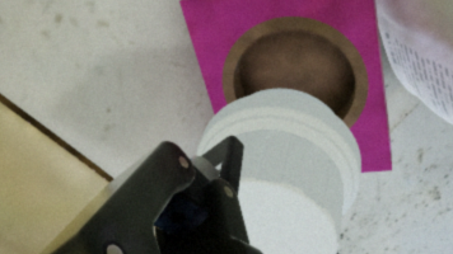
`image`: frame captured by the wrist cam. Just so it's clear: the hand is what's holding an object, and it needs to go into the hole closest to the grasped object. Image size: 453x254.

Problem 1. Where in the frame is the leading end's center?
(283, 140)

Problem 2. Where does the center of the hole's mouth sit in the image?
(292, 87)

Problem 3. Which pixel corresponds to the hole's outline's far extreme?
(279, 136)

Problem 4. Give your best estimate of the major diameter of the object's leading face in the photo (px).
121 px

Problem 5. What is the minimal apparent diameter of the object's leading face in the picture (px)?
97 px

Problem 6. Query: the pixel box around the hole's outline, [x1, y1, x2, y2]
[233, 29, 355, 139]

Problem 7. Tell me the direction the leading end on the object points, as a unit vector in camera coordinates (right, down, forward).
[0.22, -0.60, 0.77]

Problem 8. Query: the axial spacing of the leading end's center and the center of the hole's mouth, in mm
23 mm

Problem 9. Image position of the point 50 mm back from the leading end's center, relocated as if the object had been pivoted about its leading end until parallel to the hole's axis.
(264, 207)

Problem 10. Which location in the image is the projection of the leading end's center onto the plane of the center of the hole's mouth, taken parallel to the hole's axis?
(289, 117)

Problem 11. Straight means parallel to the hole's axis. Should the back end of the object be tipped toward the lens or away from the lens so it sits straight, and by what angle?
Toward the lens, 2°

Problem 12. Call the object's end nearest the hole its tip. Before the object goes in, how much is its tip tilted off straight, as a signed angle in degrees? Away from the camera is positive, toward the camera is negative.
-2°

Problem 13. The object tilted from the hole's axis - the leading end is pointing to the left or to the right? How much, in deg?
Left, 1 degree

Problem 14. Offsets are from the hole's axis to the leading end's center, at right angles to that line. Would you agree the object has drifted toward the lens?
No

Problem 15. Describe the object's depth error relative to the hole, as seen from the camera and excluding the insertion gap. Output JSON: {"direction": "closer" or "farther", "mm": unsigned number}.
{"direction": "farther", "mm": 17}
